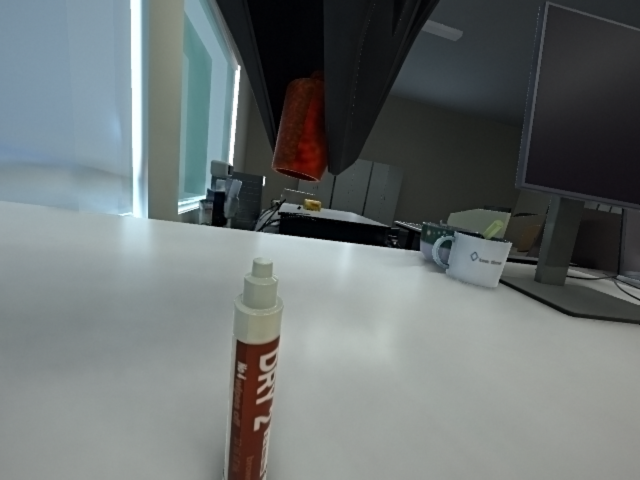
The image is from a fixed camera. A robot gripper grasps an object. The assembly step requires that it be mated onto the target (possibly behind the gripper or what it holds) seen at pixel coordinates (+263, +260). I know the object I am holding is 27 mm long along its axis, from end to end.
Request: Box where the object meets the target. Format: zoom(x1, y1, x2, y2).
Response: zoom(110, 0, 450, 340)
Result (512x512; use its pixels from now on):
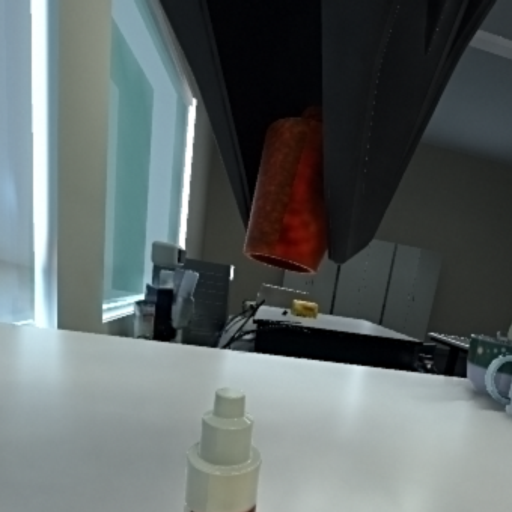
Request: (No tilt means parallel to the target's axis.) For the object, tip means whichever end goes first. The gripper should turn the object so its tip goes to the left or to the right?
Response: So the tip goes to the right.
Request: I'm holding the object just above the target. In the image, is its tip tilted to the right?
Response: No
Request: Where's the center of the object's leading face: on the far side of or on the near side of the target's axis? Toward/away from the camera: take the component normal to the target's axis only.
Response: near side
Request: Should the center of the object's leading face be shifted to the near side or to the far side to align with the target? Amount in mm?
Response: 7 mm to the far side
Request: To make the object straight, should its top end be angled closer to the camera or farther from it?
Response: It should be angled closer to the camera.
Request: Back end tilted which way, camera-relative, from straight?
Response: Away from the camera.
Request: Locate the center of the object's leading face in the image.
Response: (280, 264)
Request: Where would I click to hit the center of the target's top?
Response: (230, 392)
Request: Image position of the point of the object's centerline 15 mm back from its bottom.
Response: (299, 184)
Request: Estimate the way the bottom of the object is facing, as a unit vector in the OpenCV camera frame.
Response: [-0.25, 0.96, 0.11]
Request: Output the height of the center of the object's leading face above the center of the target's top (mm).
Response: 29
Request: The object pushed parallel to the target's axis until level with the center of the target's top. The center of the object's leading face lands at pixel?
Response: (261, 406)
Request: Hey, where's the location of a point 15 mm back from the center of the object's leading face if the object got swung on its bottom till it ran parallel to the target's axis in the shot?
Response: (292, 180)
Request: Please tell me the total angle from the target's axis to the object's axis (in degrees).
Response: 7.8
